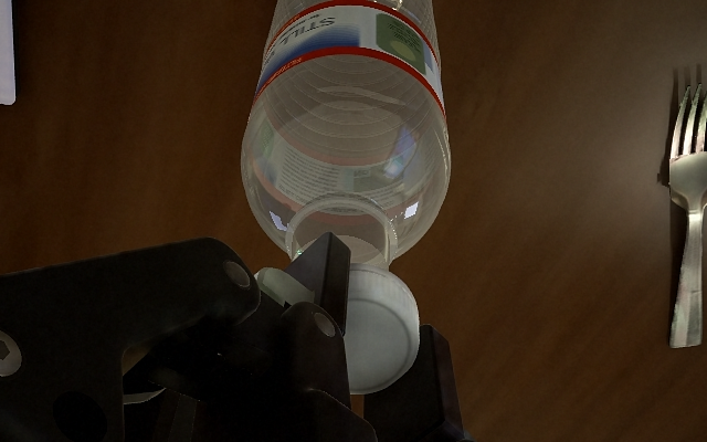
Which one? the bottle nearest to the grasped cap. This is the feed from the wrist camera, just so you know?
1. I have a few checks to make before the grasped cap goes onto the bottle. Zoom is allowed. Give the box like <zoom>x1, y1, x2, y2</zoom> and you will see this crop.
<zoom>190, 162, 470, 442</zoom>
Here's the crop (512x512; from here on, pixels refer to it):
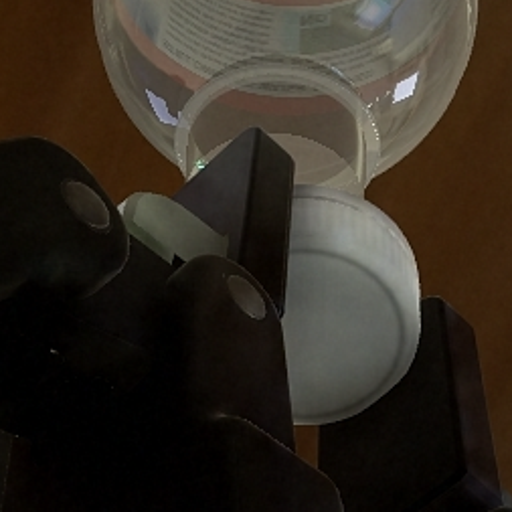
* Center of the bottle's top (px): (274, 201)
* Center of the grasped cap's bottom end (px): (304, 283)
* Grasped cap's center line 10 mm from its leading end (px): (303, 327)
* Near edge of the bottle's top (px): (276, 131)
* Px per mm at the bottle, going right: 7.3
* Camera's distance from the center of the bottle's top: 18.5 cm
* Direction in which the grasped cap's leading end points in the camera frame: [0.02, -0.41, 0.91]
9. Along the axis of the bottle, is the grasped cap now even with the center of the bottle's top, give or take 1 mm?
No
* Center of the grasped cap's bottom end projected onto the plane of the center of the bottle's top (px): (307, 193)
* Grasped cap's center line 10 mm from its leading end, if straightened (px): (302, 344)
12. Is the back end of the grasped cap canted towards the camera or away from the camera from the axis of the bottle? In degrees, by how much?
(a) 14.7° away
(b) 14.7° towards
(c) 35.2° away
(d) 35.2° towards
b
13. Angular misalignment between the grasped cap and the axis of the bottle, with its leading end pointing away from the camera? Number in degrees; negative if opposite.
14.7
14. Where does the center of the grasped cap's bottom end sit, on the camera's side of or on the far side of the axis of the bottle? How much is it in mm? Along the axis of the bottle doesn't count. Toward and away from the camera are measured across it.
Camera's side, 1.7 mm
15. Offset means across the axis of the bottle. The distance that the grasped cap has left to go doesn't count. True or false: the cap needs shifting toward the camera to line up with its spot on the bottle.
False
